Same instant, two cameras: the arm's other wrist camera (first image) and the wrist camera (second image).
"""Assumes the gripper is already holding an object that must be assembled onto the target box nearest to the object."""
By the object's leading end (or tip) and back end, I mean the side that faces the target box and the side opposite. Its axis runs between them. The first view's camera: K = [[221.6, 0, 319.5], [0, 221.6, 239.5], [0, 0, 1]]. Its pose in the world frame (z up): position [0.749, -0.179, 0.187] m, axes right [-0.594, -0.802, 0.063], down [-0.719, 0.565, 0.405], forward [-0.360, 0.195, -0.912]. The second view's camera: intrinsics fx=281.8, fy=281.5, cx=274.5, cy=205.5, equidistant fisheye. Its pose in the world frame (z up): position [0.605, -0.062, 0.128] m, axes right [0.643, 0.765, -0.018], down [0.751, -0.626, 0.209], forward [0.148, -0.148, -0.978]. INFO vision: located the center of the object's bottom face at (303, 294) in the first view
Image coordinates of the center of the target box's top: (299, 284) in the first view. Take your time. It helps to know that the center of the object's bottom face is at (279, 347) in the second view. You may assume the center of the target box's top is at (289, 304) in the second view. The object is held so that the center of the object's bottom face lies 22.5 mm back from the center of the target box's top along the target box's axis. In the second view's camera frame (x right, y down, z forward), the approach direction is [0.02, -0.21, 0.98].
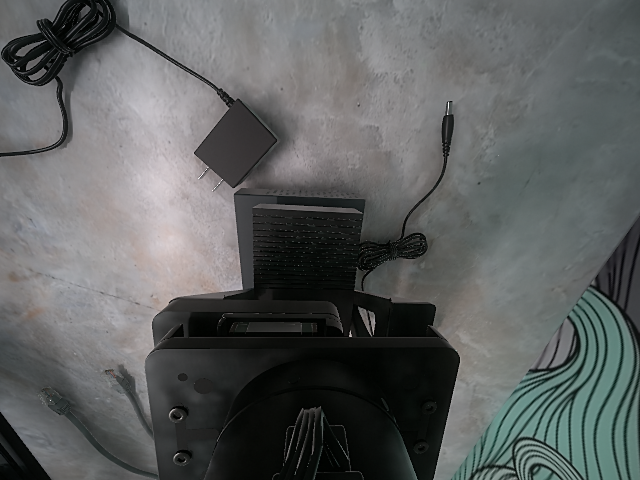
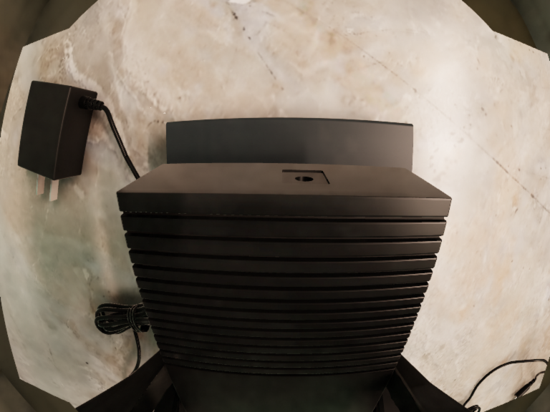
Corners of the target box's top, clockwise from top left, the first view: (232, 193), (366, 199), (345, 346), (248, 348)
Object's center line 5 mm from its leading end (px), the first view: (303, 297)
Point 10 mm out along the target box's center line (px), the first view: (298, 291)
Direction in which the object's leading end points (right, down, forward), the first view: [-0.08, -0.26, 0.96]
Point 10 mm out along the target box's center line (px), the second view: (290, 317)
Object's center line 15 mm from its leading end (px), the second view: (279, 379)
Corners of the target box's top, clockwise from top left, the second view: (164, 121), (414, 123), (368, 405), (202, 406)
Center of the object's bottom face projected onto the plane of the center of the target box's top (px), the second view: (280, 315)
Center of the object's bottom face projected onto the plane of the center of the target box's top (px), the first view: (303, 278)
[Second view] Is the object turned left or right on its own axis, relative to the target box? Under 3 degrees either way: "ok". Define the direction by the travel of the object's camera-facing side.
ok
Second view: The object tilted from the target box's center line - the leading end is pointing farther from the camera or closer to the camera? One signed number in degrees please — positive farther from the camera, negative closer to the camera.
-9
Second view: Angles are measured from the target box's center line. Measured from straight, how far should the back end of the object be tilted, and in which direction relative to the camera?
9°, toward the camera
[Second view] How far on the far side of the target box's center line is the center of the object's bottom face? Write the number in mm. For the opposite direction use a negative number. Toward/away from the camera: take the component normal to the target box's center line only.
+5.9
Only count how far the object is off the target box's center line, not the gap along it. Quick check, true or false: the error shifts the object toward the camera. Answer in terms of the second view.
False
